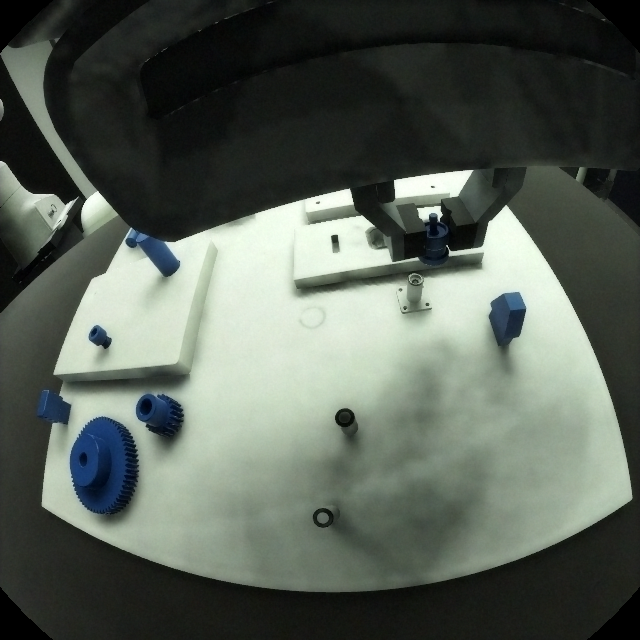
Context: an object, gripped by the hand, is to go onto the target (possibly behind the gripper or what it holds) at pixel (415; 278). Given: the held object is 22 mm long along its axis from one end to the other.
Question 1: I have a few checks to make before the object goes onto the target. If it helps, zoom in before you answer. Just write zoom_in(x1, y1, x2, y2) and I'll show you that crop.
zoom_in(370, 200, 480, 310)
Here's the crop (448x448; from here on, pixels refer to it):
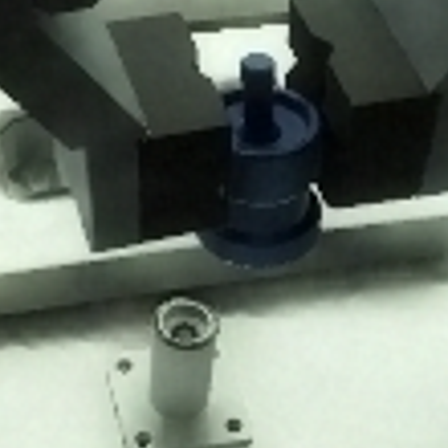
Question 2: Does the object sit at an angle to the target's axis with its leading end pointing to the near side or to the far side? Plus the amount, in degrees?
2° to the near side
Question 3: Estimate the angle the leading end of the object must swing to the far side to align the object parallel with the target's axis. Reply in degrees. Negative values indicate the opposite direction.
+2
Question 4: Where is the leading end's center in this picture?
(256, 226)
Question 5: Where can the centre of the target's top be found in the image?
(185, 321)
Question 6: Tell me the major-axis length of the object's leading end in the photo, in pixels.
128
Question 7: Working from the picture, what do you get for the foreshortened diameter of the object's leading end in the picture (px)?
85
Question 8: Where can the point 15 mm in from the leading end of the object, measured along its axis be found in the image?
(258, 119)
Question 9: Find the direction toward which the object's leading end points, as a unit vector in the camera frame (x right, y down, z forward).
[0.26, 0.58, 0.77]
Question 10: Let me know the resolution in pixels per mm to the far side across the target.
6.1
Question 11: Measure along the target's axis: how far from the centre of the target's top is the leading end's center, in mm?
17.3 mm
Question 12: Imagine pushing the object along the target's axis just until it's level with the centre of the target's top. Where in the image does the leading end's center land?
(242, 325)
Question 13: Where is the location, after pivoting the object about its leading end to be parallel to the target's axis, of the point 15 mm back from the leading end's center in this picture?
(268, 124)
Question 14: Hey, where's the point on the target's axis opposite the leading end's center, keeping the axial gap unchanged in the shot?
(193, 221)
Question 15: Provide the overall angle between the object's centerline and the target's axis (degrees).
5
